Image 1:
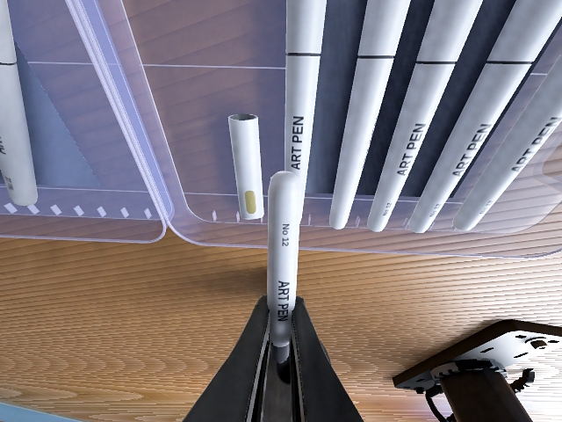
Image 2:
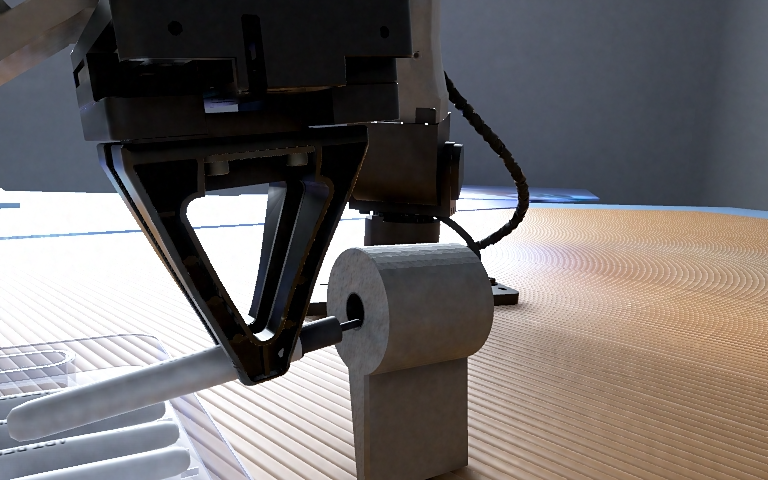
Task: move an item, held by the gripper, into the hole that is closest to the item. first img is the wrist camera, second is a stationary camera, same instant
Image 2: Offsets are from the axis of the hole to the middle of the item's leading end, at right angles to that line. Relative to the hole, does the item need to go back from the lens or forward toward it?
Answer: Back from the lens, 4.1 mm.

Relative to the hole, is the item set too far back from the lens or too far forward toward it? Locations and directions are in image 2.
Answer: Too far forward toward the lens, 4.1 mm.

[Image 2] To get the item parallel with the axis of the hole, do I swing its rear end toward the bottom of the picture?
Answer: No

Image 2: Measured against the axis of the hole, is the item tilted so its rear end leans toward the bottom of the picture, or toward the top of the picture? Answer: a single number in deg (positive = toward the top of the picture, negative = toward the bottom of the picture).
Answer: -8

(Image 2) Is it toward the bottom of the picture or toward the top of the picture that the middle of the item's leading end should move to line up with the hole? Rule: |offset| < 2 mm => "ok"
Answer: Up

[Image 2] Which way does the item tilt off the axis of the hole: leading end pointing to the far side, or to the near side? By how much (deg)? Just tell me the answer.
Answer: 3° to the near side

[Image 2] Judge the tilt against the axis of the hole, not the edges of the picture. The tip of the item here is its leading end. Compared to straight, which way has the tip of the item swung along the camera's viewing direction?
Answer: Toward the camera
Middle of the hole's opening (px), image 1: [289, 368]
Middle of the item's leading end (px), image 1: [279, 361]
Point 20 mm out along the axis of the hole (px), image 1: [290, 353]
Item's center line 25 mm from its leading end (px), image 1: [280, 333]
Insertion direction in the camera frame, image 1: [-0.01, 0.80, 0.60]
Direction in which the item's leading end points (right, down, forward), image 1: [-0.03, 0.88, 0.47]
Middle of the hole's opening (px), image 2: [354, 311]
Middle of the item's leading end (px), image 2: [360, 322]
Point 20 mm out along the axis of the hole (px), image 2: [302, 317]
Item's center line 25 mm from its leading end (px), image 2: [292, 342]
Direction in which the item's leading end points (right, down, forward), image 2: [0.84, -0.19, 0.50]
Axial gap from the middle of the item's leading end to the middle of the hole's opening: 0.6 mm
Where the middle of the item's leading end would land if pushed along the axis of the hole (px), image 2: [362, 321]
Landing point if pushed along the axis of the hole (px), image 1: [279, 362]
